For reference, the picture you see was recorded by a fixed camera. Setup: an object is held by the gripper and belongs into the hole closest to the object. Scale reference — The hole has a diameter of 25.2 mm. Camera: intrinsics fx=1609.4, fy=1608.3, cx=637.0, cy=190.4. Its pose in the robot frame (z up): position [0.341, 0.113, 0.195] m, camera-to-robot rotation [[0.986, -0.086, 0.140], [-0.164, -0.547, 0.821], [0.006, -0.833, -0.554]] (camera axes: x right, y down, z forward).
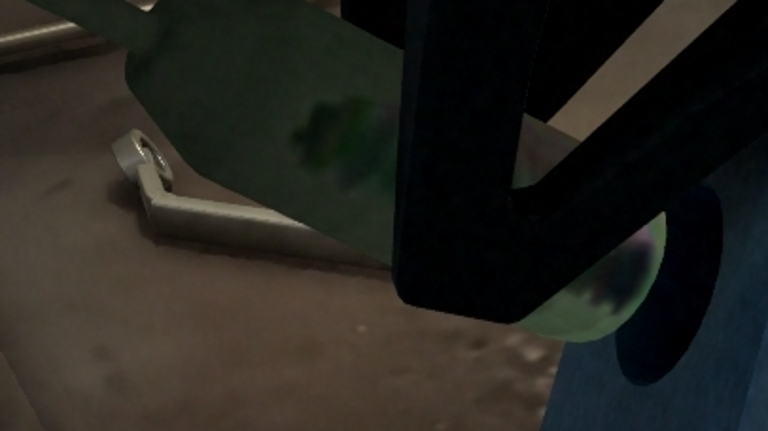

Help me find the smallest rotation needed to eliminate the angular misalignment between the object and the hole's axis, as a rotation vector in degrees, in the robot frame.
[-4, -13, -8]

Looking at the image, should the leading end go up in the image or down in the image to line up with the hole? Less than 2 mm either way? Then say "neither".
neither

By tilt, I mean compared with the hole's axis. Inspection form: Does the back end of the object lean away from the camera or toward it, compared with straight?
The back end leans 15° toward the camera.

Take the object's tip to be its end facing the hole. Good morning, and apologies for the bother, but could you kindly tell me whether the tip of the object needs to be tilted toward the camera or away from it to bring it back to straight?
Toward

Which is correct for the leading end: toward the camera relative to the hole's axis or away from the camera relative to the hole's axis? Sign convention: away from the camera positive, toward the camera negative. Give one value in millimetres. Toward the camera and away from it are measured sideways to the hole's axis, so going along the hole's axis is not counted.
0

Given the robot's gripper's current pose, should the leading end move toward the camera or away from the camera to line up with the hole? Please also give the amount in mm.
0 mm

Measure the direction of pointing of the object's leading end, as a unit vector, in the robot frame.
[0.75, 0.16, -0.64]
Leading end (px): (607, 261)
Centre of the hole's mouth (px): (666, 281)
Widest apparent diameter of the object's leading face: 179 px
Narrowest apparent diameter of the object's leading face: 106 px
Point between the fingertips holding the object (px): (426, 248)
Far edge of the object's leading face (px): (559, 242)
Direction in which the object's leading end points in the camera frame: [0.71, 0.38, 0.59]
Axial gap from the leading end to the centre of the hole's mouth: 8 mm
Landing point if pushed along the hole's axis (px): (666, 281)
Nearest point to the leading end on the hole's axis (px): (607, 262)
